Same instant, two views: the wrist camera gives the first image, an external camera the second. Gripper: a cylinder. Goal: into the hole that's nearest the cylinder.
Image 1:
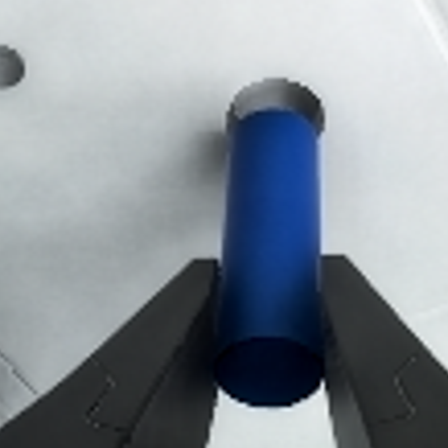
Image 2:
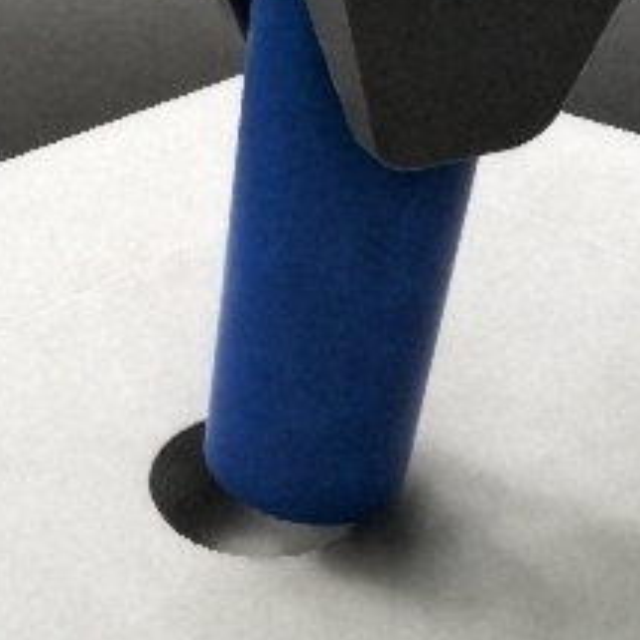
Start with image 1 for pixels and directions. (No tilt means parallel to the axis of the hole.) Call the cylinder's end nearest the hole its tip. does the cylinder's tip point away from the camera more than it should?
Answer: no
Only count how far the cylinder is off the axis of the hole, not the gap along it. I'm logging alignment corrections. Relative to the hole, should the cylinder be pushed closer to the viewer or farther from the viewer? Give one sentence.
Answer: It should be pushed closer to the viewer.
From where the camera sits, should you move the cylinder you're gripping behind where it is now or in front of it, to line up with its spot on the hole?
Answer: In front
